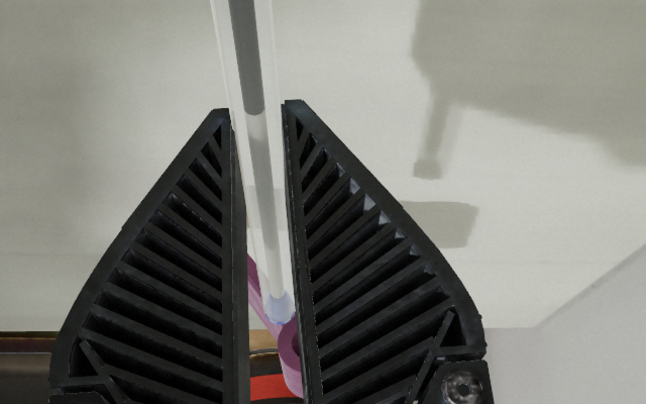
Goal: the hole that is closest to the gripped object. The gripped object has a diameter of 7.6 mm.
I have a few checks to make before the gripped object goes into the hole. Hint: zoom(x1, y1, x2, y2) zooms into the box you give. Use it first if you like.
zoom(200, 250, 350, 400)
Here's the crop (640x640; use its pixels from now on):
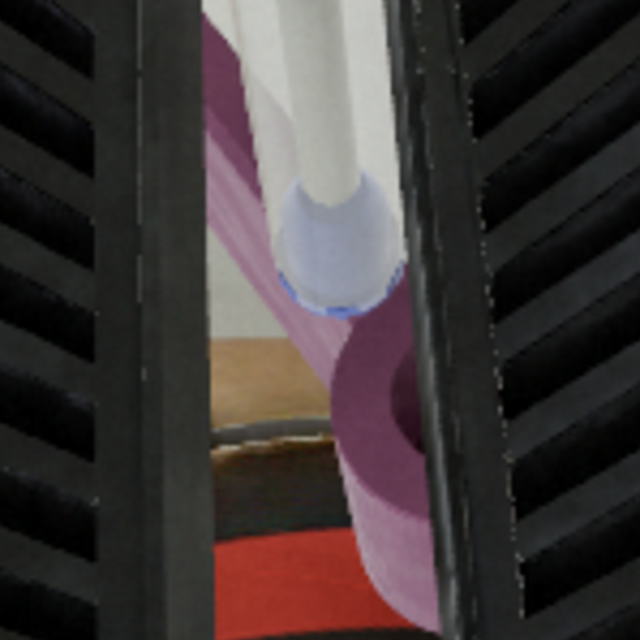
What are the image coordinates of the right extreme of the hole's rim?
(529, 383)
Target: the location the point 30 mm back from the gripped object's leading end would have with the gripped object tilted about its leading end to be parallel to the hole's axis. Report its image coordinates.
(303, 60)
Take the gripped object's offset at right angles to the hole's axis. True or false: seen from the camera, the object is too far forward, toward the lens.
False
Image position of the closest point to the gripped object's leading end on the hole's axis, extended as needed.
(449, 296)
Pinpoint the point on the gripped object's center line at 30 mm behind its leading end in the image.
(315, 50)
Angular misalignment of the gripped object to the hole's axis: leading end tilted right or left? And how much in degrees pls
left, 1°
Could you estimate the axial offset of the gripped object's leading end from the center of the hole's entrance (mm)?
19 mm
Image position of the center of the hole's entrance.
(459, 394)
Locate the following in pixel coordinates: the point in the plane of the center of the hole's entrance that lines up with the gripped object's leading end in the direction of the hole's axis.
(360, 362)
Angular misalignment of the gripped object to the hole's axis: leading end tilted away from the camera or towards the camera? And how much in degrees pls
towards, 1°
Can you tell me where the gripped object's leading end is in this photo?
(341, 262)
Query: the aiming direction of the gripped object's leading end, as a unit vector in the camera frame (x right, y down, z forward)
[0.00, 0.48, 0.88]
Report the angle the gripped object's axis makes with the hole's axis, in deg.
1°
